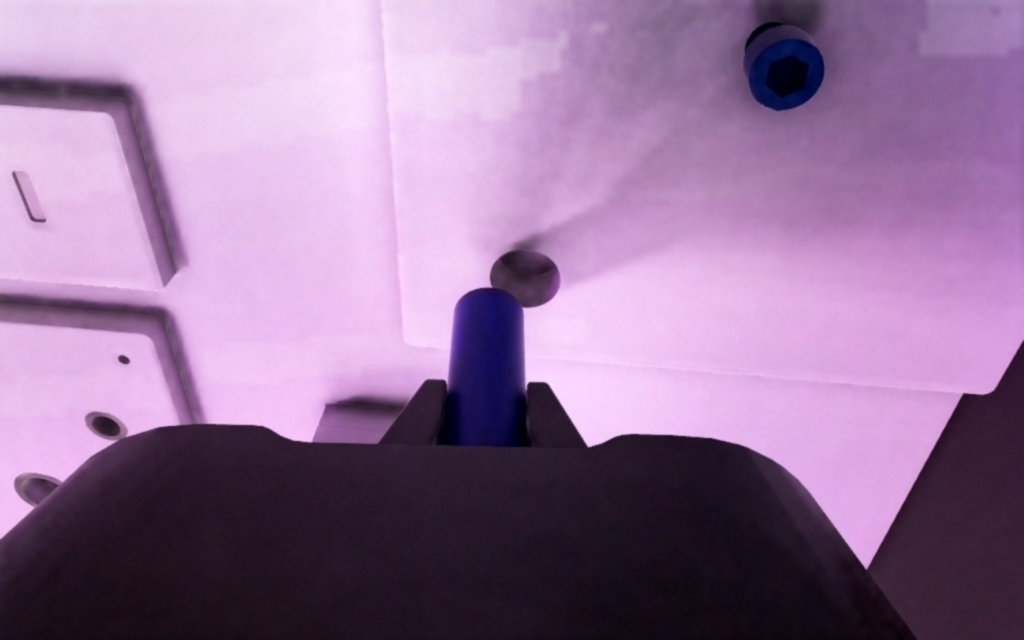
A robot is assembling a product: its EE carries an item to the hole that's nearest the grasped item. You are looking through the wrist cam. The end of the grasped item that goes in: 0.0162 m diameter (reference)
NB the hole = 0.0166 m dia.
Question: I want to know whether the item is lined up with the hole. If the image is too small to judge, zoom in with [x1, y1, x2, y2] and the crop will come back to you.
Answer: [350, 70, 700, 420]
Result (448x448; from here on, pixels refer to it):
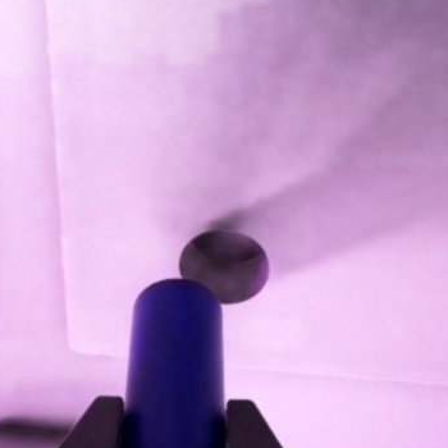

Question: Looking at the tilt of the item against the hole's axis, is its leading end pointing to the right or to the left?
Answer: Left

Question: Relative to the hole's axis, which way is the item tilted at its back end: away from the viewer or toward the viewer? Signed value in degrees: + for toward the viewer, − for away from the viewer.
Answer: 1

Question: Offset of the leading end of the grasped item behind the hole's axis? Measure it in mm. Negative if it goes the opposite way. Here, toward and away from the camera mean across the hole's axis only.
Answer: 3

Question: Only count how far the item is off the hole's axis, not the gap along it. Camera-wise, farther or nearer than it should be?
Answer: Farther

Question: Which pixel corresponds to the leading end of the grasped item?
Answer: (177, 312)

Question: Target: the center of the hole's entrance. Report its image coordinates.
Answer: (224, 268)

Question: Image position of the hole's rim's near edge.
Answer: (230, 230)

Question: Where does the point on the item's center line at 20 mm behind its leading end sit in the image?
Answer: (174, 387)

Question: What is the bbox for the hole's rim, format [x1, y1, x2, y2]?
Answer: [180, 230, 269, 304]

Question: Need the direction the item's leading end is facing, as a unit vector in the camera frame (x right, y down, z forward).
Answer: [0.01, -0.62, 0.79]

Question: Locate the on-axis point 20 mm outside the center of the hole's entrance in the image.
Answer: (215, 335)

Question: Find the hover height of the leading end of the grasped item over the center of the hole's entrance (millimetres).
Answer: 12

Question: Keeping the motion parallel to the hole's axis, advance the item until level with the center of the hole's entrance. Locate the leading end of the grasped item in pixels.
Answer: (184, 274)

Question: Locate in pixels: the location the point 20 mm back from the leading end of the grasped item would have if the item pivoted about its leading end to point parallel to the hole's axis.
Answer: (163, 387)
